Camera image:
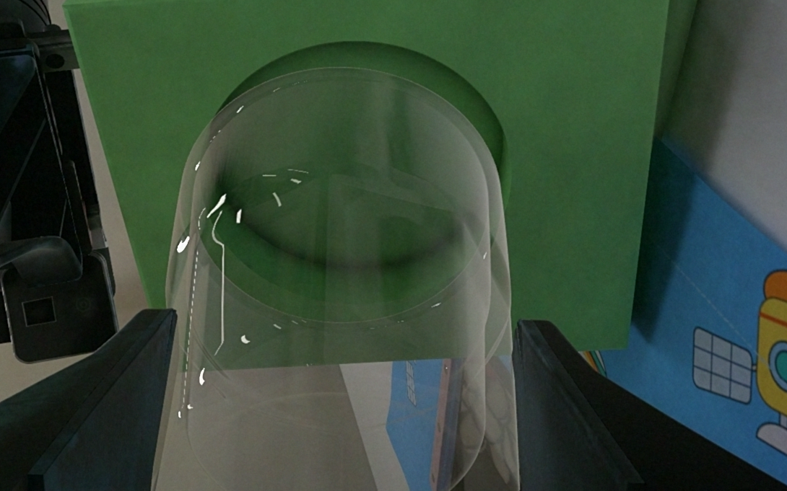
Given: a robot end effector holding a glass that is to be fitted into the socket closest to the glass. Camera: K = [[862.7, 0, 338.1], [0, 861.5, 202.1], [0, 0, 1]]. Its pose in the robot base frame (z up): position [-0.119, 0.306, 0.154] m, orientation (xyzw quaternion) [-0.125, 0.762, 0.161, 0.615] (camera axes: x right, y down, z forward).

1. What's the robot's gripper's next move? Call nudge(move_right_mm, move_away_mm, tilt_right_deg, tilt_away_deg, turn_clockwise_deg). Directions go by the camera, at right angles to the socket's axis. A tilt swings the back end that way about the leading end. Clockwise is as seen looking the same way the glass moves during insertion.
nudge(3.7, -0.6, 0, 0, 0)
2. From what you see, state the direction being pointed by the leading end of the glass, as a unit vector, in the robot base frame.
[0.96, -0.19, -0.23]
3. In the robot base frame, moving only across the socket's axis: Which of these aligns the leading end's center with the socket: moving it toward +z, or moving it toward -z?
-z
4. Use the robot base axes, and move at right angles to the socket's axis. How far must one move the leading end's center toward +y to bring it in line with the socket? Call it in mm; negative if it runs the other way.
-0.5
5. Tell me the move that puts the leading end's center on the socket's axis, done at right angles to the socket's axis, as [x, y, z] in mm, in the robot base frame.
[-1.0, -0.5, -3.6]
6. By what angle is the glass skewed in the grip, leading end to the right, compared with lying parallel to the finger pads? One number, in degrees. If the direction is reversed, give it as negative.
0
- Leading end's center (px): (340, 210)
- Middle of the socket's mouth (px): (355, 185)
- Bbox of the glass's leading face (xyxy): [181, 64, 499, 328]
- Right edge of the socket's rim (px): (510, 190)
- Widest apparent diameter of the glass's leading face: 318 px
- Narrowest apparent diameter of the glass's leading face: 262 px
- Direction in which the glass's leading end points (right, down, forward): [0.02, -0.56, 0.83]
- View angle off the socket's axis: 33°
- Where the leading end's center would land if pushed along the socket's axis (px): (341, 187)
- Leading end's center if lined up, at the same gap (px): (354, 208)
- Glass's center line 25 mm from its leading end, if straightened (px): (338, 268)
